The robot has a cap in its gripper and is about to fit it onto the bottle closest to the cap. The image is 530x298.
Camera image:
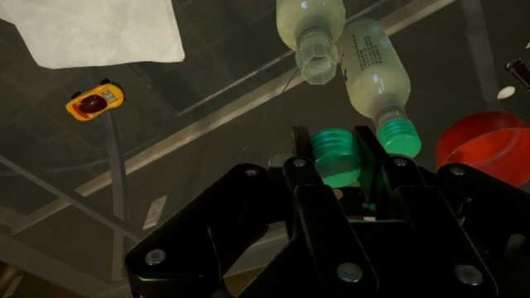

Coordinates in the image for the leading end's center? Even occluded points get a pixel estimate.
(330, 146)
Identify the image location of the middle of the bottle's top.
(318, 70)
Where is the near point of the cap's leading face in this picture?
(327, 127)
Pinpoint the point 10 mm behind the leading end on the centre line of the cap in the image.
(332, 160)
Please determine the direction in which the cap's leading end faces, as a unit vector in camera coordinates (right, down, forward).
[0.02, -0.71, 0.71]
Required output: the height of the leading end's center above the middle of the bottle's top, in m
0.044
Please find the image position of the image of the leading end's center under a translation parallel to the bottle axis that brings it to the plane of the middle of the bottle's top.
(322, 96)
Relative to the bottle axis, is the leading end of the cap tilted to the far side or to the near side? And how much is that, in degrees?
1° to the near side
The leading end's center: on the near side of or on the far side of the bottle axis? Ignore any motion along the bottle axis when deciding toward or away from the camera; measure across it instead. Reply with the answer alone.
Far side
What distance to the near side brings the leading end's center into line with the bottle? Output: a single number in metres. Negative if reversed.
0.018
